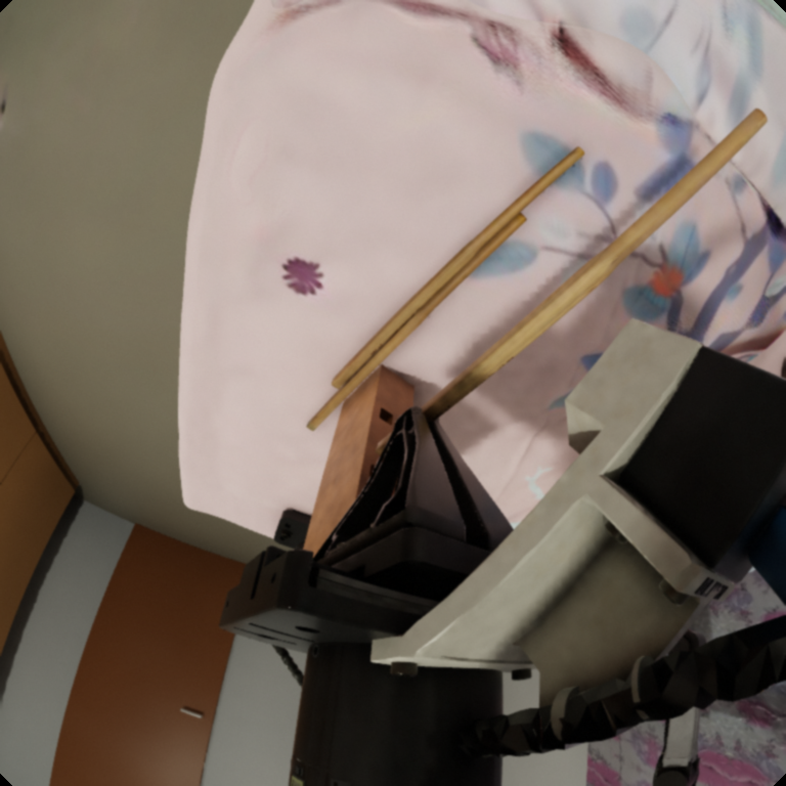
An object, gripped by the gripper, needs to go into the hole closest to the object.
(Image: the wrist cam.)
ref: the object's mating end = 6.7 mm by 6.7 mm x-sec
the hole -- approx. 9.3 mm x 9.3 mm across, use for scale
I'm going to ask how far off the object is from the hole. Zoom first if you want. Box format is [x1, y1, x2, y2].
[330, 420, 440, 530]
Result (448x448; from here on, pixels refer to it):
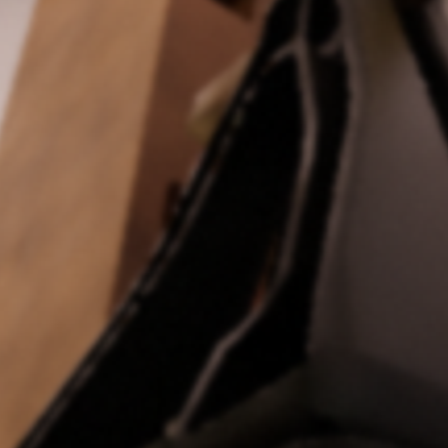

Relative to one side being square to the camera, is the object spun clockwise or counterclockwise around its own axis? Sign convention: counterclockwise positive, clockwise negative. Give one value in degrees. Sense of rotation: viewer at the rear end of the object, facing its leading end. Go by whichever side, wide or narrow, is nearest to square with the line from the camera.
23
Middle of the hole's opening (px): [194, 222]
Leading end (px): [209, 128]
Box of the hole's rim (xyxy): [159, 176, 227, 268]
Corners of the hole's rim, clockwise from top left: [169, 176], [227, 210], [219, 268], [159, 234]
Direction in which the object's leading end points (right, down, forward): [-0.56, 0.54, 0.62]

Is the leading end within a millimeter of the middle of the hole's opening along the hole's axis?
No
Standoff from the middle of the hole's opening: 11 mm
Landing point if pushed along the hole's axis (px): [155, 170]
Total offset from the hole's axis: 8 mm
